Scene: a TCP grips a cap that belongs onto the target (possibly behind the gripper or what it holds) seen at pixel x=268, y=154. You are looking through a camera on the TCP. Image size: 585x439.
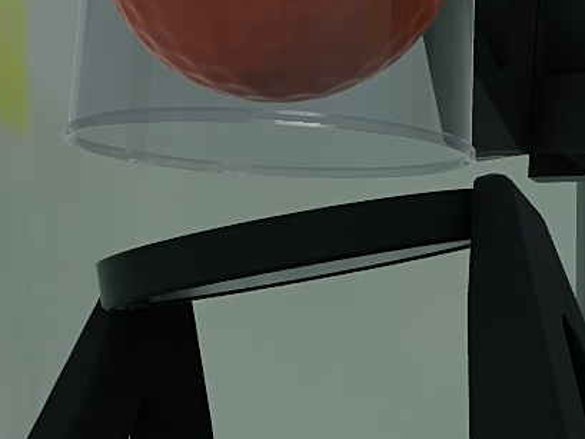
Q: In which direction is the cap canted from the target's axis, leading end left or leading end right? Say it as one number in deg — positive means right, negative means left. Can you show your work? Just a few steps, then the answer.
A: Leading end at (298, 231)
10 mm back along its center line: (313, 317)
If it were straight, that would be at (293, 318)
The difference has a component of 20.1 px right
At about 8.71 px/mm, that's 20.1 / 8.71 = 2.3 mm
Its tail end leans asin(2.3 / 10) = 13° that way, so its leading end points left
So: -13
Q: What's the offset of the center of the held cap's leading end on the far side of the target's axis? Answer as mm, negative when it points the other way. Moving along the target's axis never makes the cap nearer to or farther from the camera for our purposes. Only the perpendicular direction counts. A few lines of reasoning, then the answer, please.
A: Leading end at (298, 231), target at (268, 154)
Gap along the axis ≈ 8.1 mm
Pushed straight on, it lands at (301, 162)
Its miss has a component of 5.6 px away from the camera
Scale that way ≈ 1.07 px/mm
Offset = 5.6 / 1.07 = 5.2 mm
So: 5.2
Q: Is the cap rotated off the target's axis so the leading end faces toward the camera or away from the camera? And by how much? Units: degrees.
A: away, 1°
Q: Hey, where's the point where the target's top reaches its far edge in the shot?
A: (270, 176)
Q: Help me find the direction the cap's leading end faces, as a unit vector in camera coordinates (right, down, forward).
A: [-0.17, -0.96, 0.21]
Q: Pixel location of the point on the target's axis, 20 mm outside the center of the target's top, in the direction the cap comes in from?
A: (258, 335)
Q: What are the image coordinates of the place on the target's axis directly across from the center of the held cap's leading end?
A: (264, 226)
